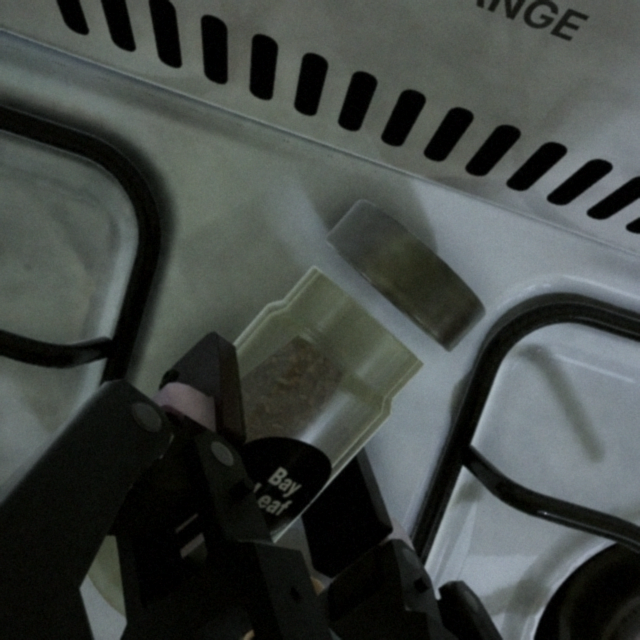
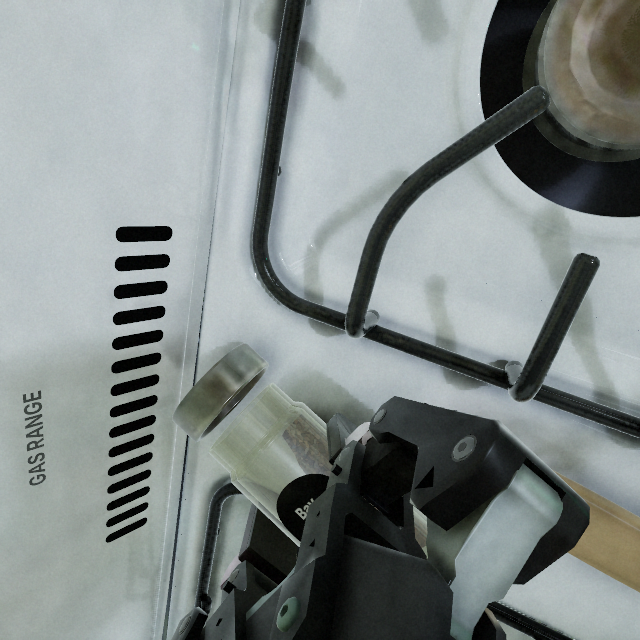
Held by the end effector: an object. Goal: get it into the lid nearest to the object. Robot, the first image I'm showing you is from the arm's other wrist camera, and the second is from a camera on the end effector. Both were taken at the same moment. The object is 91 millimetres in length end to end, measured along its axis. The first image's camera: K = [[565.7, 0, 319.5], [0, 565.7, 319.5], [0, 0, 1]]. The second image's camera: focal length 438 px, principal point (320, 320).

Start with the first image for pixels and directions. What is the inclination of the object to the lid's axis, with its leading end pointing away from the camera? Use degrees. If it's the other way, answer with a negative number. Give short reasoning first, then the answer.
If it were straight, the object would be seen about 91° from end-on
It's seen about 91° from end-on
Its tail end leans 91 - 91 = 0°
=> 0

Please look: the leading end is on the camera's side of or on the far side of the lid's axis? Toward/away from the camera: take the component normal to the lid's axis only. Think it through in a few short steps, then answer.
The first image: leading end at (369, 314), lid at (385, 296)
The second image: leading end at (241, 416), lid at (234, 402)
Let g be the gap along the axis, d the offset away from the first image's camera, and s the offset to the right in the first image
s ≈ 0.1 mm
In the first image it looks 6.1 mm out along the axis: 1.0 g + 0.02 d = 6.1
In the second image it looks 2.2 mm across the axis (down is positive): -0.81 d - 0.58 s = 2.2
Solving: g = 6.2 mm, d = -2.8 mm
=> Camera's side

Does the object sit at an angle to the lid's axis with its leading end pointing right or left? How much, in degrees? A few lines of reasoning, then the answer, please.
Leading end at (369, 314)
50 mm back along its center line: (242, 456)
If it were straight, that would be at (241, 454)
The difference has a component of 3.0 px right
At about 3.81 px/mm, that's 3.0 / 3.81 = 0.8 mm
Its tail end leans asin(0.8 / 50) = 1° that way, so its leading end points left
=> Left, 1°

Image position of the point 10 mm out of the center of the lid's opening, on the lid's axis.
(359, 324)

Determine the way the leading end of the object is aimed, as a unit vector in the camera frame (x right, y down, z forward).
[0.66, -0.75, -0.08]

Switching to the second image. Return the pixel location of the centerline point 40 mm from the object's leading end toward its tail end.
(313, 482)

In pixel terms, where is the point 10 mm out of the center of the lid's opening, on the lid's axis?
(251, 418)

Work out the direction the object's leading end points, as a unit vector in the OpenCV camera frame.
[-0.75, -0.66, 0.09]

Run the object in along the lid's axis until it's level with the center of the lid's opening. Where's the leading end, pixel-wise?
(230, 406)

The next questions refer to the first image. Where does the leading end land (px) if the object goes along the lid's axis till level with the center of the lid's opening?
(385, 296)

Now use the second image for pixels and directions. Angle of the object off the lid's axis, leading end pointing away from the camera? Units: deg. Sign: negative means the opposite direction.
1

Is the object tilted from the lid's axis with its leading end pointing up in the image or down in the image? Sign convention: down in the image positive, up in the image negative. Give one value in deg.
0
